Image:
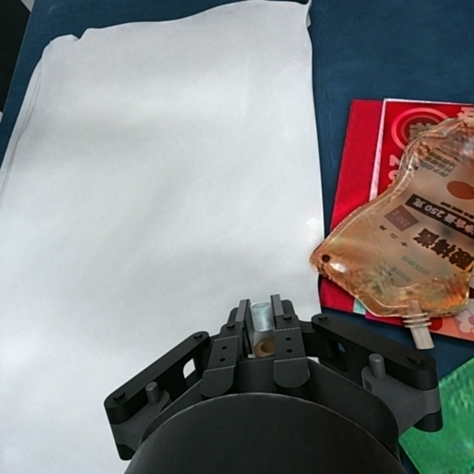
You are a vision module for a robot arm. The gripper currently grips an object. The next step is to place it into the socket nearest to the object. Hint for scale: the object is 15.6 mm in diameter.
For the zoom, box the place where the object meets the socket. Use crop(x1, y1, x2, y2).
crop(210, 280, 310, 380)
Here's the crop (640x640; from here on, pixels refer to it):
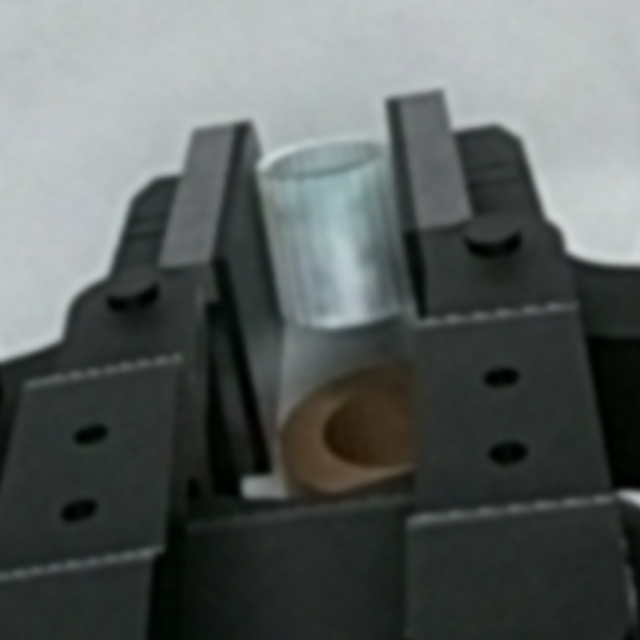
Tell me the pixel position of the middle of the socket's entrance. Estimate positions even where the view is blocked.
[396, 424]
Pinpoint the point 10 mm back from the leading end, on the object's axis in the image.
[334, 214]
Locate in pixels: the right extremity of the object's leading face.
[421, 291]
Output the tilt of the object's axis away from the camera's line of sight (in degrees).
71.2
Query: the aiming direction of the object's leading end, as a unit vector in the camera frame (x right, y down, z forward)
[0.18, 0.98, -0.01]
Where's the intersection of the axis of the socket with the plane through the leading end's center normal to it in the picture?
[376, 321]
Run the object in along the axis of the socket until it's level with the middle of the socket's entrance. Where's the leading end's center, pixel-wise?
[370, 404]
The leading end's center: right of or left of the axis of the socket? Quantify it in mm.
2 mm left
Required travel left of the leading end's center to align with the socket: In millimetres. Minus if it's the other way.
-2
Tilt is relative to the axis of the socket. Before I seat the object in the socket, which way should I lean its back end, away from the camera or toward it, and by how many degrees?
Toward the camera, by 7.9 degrees.
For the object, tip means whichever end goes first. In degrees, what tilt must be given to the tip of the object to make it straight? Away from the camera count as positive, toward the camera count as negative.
+7.9°
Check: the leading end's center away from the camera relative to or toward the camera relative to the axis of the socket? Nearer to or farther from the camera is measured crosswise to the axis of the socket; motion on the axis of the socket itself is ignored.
away
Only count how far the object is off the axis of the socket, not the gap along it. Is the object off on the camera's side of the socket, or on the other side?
the other side
